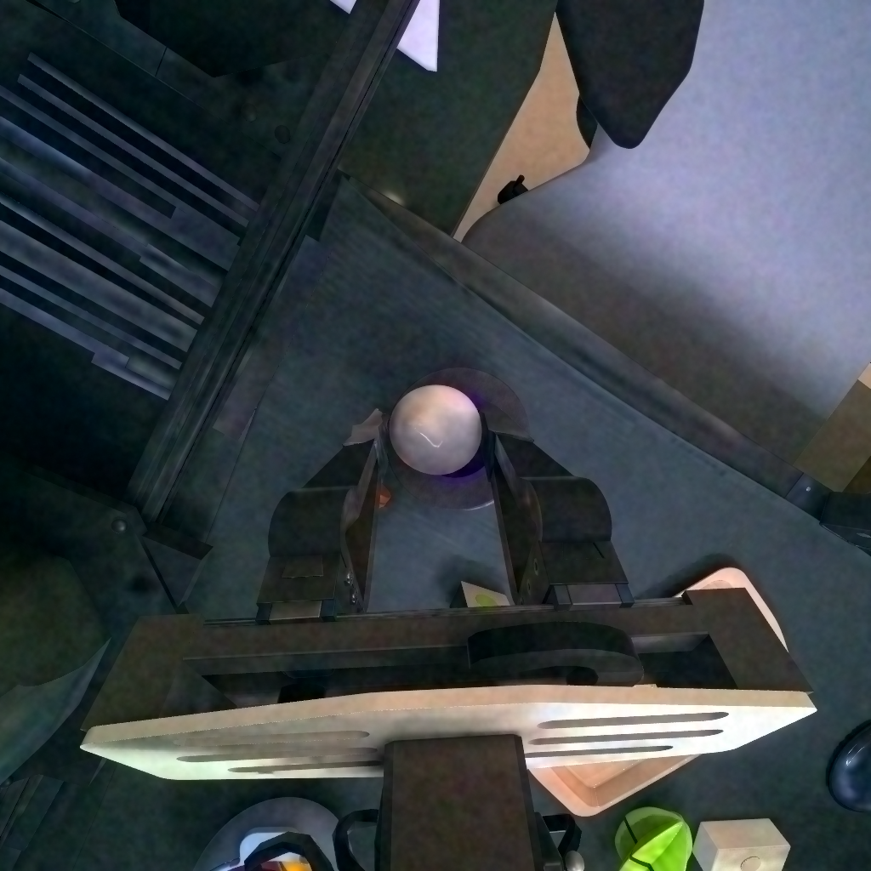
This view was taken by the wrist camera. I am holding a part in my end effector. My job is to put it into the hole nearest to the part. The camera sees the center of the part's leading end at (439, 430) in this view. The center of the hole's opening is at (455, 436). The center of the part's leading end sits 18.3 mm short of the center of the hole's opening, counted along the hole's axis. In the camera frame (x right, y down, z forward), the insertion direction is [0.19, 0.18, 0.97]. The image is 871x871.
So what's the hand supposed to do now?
Swing the part's tail end 7.6° to the right and 6.6° toward the top of the picture, pivoting on its leading end. Move the part 5 mm to the right. Then slide it straight in.
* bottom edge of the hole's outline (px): (455, 477)
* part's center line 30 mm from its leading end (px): (414, 424)
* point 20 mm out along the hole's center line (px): (448, 427)
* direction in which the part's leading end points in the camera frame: [0.31, 0.06, 0.95]
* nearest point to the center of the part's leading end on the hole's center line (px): (449, 428)
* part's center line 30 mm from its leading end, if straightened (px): (424, 414)
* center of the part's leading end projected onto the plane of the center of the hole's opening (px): (445, 437)
